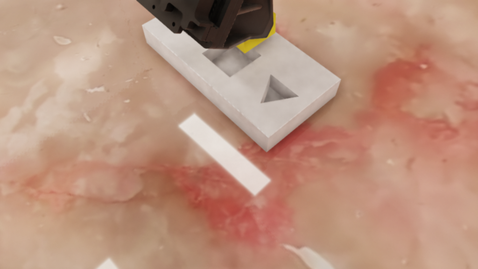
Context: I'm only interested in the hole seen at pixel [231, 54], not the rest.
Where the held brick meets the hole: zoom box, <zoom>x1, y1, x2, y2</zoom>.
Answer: <zoom>190, 0, 340, 150</zoom>
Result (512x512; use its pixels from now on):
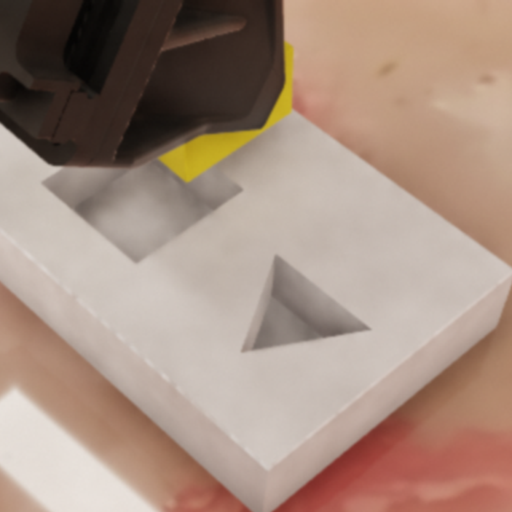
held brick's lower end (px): (194, 110)
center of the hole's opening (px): (142, 186)
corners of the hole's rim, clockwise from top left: (39, 182), (147, 114), (244, 189), (136, 264)
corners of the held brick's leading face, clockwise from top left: (98, 108), (202, 42), (292, 112), (187, 183)
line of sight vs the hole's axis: 44°
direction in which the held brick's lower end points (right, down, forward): [0.06, 0.51, 0.86]
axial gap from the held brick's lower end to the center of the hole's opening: 8.7 mm
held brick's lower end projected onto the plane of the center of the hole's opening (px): (194, 138)
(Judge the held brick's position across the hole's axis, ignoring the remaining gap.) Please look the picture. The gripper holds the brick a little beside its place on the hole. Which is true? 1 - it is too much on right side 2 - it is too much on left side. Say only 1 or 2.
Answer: 1
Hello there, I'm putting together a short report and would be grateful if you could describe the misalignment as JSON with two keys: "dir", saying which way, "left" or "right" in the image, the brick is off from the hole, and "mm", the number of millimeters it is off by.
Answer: {"dir": "right", "mm": 12.1}
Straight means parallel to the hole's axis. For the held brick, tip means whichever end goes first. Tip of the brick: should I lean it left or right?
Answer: Left.
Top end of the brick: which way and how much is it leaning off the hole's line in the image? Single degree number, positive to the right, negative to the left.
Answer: -4°
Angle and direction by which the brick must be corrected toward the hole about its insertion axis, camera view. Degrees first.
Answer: 3° counterclockwise
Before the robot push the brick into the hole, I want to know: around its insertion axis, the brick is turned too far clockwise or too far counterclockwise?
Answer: Too far clockwise
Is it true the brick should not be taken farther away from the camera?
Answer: Yes
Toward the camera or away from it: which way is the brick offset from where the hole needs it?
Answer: Away
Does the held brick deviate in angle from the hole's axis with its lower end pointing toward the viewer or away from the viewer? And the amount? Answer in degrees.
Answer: away, 2°
